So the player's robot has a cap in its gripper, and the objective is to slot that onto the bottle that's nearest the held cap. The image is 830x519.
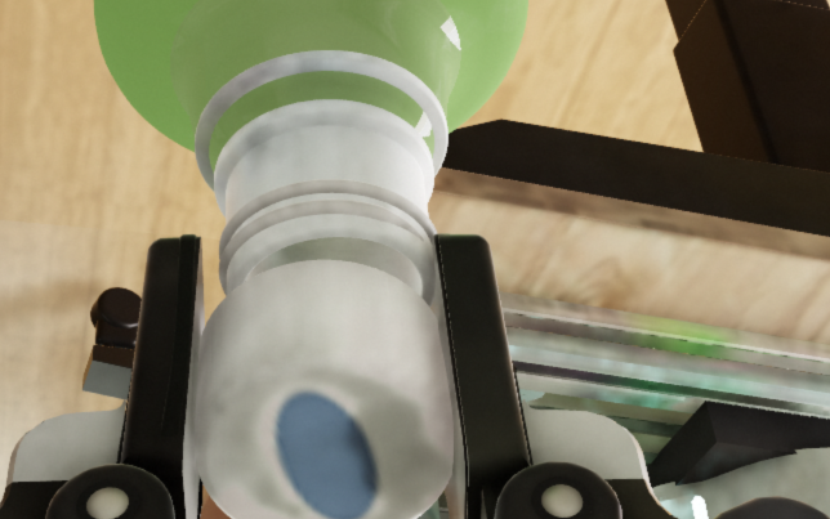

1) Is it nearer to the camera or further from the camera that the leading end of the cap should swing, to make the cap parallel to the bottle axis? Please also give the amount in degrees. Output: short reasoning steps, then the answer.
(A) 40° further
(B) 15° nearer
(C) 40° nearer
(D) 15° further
If it were straight, the cap would be seen about 55° from end-on
It's seen about 40° from end-on
Its back end leans 55 - 40 = 15° nearer to the camera, so its leading end points further from the camera
So: B
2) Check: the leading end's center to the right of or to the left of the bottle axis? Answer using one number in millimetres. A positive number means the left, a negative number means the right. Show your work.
Leading end at (321, 359), bottle at (332, 296)
Gap along the axis ≈ 6.0 mm
Pushed straight on, it lands at (319, 318)
Its miss has a component of 14.1 px to the left
Scale that way ≈ 8.14 px/mm
Offset = 14.1 / 8.14 = 1.7 mm
So: 1.7
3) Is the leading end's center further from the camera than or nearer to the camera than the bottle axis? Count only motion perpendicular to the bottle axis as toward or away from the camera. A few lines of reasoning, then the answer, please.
Leading end at (321, 359), bottle at (332, 296)
Gap along the axis ≈ 6.0 mm
Pushed straight on, it lands at (319, 318)
Its miss has a component of 21.7 px further from the camera
Scale that way ≈ 4.89 px/mm
Offset = 21.7 / 4.89 = 4.4 mm
So: Further
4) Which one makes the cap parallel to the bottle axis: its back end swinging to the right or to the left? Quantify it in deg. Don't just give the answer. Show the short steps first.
Leading end at (321, 359)
10 mm back along its center line: (324, 415)
If it were straight, that would be at (325, 431)
The difference has a component of 0.1 px to the left
At about 8.65 px/mm, that's 0.1 / 8.65 = 0.0 mm
Its back end leans asin(0.0 / 10) = 0° that way
So: 0°
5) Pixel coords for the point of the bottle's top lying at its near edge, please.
(328, 228)
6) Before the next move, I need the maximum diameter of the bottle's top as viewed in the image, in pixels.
212 px
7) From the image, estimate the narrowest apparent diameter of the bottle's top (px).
128 px
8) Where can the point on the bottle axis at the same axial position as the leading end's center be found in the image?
(335, 337)
